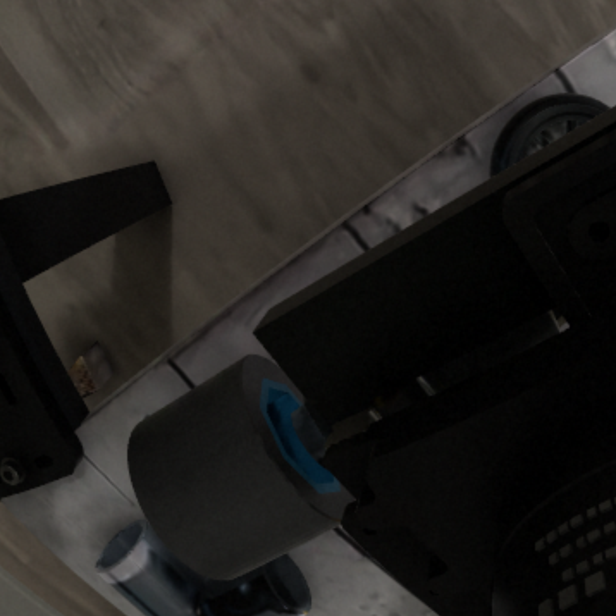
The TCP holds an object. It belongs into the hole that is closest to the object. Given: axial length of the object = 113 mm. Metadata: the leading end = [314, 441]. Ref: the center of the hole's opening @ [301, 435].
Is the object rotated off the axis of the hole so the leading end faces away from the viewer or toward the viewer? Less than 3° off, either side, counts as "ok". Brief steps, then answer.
If it were straight, the object would be seen about 71° from end-on
It's seen about 73° from end-on
Its rear end leans 73 - 71 = 2° away from the viewer, so its leading end points toward the viewer
So: ok
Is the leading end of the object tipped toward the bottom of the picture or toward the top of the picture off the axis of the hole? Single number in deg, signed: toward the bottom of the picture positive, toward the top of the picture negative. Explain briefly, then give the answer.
Leading end at [314, 441]
10 mm back along its center line: [341, 422]
If it were straight, that would be at [342, 425]
The difference has a component of 2.8 px toward the top of the picture
At about 3.51 px/mm, that's 2.8 / 3.51 = 0.8 mm
Its rear end leans asin(0.8 / 10) = 5° that way, so its leading end points toward the bottom of the picture
So: +5
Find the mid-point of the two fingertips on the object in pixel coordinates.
[494, 326]
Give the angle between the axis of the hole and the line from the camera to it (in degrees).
71°
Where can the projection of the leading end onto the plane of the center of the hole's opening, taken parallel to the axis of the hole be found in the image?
[307, 445]
